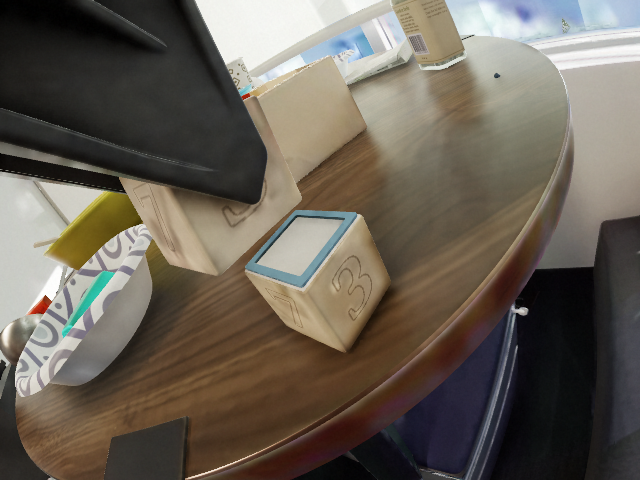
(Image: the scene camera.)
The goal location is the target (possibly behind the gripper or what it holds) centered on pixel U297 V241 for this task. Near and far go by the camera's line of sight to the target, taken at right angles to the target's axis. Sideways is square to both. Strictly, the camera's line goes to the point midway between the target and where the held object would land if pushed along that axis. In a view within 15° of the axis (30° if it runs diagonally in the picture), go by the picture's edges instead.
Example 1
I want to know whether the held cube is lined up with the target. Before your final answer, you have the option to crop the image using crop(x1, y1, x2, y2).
crop(110, 120, 440, 450)
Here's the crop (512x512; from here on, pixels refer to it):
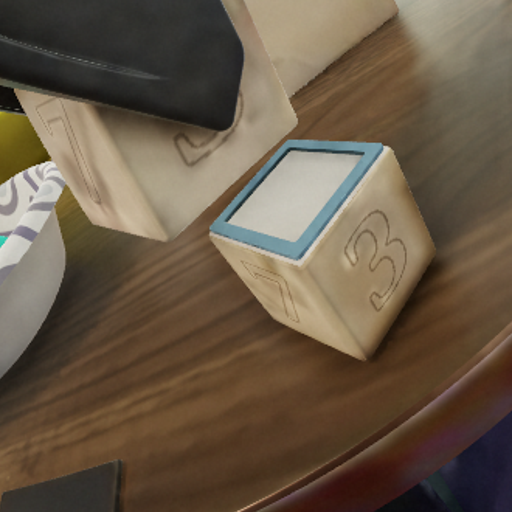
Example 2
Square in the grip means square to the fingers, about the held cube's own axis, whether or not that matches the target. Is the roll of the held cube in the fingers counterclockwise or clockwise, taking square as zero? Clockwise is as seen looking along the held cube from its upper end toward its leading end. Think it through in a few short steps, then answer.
Across its leading end, its midline runs from (124, 235) to (246, 128)
Square in the fingers, that would run from (121, 234) to (251, 128)
So it's rolled about 5° counterclockwise
Answer: counterclockwise
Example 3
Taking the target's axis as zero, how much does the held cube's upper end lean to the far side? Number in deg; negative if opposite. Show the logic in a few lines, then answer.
If it were straight, the held cube would be seen about 69° from end-on
It's seen about 72° from end-on
Its upper end leans 72 - 69 = 3° to the far side, so its leading end points to the near side
Answer: 3
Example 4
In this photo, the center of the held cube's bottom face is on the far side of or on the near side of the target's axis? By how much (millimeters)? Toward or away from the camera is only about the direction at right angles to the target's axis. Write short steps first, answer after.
Leading end at (189, 177), target at (290, 188)
Gap along the axis ≈ 14.7 mm
Pushed straight on, it lands at (237, 236)
Its miss has a component of 6.6 px to the near side
Scale that way ≈ 2.68 px/mm
Offset = 6.6 / 2.68 = 2.5 mm
Answer: near side, 2.5 mm
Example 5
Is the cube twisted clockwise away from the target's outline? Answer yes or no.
No
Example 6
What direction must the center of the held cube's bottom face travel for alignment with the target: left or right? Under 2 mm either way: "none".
right
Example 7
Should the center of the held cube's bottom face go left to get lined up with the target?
no
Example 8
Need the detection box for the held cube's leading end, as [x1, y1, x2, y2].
[92, 122, 303, 246]
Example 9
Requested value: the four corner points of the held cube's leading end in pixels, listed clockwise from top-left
(92, 227), (202, 133), (303, 122), (170, 246)
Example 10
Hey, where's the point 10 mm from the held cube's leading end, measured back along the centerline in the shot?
(159, 127)
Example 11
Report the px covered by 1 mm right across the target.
5.4
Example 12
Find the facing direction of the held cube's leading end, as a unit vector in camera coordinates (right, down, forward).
[0.40, 0.80, 0.45]
